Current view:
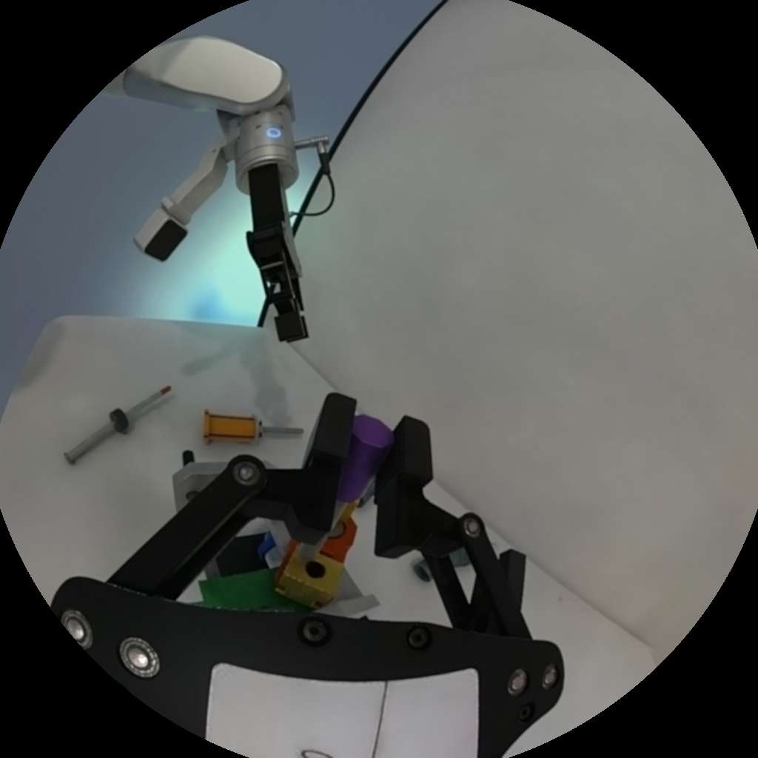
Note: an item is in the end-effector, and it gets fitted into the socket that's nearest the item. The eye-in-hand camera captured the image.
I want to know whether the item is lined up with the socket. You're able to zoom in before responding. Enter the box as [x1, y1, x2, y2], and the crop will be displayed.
[260, 510, 360, 610]
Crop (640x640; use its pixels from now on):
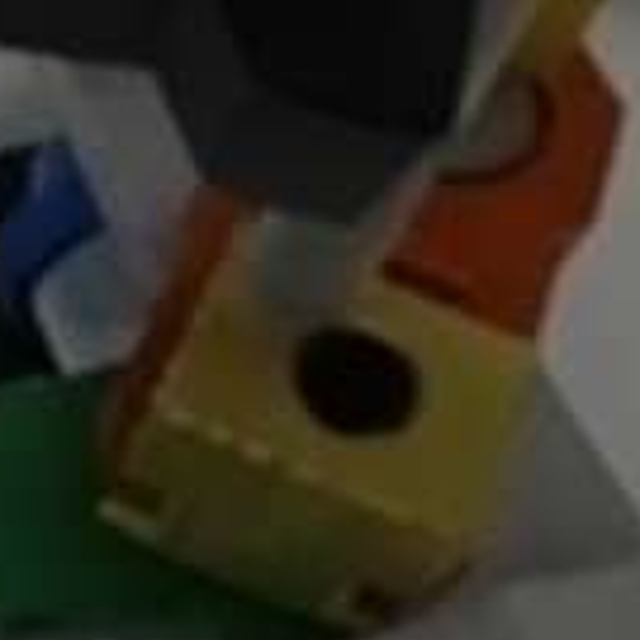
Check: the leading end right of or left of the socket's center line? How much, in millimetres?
left, 7 mm
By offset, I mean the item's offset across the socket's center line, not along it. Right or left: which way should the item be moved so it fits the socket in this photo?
right
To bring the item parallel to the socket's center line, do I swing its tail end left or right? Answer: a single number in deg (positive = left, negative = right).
0
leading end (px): [288, 301]
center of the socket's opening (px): [356, 380]
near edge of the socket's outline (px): [329, 425]
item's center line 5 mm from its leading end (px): [304, 271]
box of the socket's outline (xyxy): [294, 327, 416, 435]
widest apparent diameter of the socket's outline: 127 px
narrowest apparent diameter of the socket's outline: 102 px
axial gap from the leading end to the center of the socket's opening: 5 mm
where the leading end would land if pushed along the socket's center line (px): [273, 329]
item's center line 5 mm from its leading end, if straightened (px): [305, 270]
